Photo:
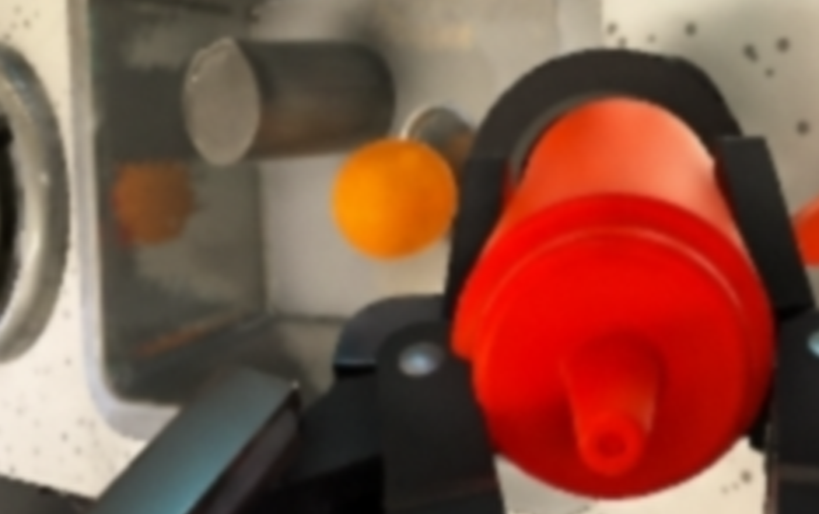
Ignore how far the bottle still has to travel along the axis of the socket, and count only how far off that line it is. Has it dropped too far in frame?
No

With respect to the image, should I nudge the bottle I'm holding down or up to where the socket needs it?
down

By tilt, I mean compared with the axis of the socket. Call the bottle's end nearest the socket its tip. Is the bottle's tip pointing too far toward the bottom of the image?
No

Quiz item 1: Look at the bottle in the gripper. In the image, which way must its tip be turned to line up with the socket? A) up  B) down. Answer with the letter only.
B
